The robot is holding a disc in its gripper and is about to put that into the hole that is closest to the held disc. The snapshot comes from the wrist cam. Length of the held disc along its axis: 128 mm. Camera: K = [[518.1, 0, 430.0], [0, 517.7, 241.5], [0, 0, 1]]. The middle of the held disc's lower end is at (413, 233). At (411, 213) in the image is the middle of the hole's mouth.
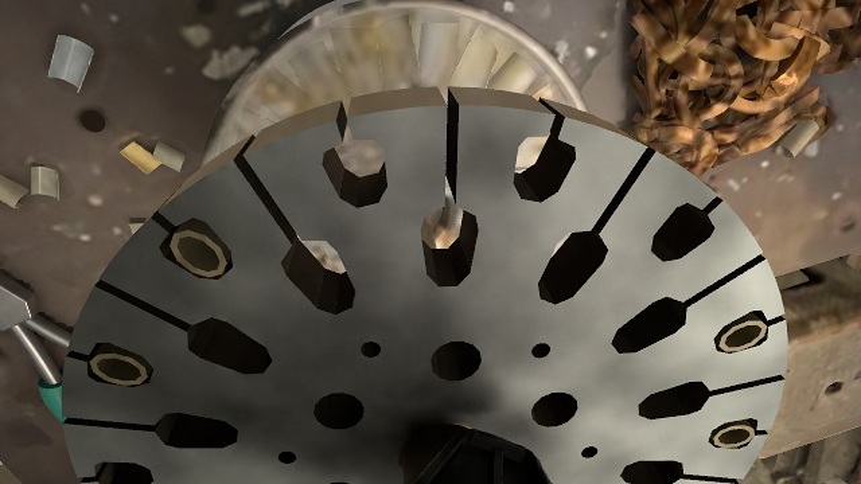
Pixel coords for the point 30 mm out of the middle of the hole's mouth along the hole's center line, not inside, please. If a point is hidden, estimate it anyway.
(425, 255)
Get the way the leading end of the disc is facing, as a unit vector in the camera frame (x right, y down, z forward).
[-0.09, -0.46, 0.88]
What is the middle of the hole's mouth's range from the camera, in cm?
17.4 cm
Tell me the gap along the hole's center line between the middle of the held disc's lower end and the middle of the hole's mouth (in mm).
3.3 mm
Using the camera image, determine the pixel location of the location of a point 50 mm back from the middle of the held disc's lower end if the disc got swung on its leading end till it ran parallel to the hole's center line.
(440, 318)
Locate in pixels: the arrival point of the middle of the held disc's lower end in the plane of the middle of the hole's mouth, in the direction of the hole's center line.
(411, 228)
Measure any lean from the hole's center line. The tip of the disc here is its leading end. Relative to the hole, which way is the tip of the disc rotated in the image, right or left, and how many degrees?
Right, 4.4 degrees
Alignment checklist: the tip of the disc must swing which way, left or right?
left
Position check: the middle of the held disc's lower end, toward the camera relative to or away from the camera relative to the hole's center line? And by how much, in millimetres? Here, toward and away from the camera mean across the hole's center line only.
away, 5.4 mm
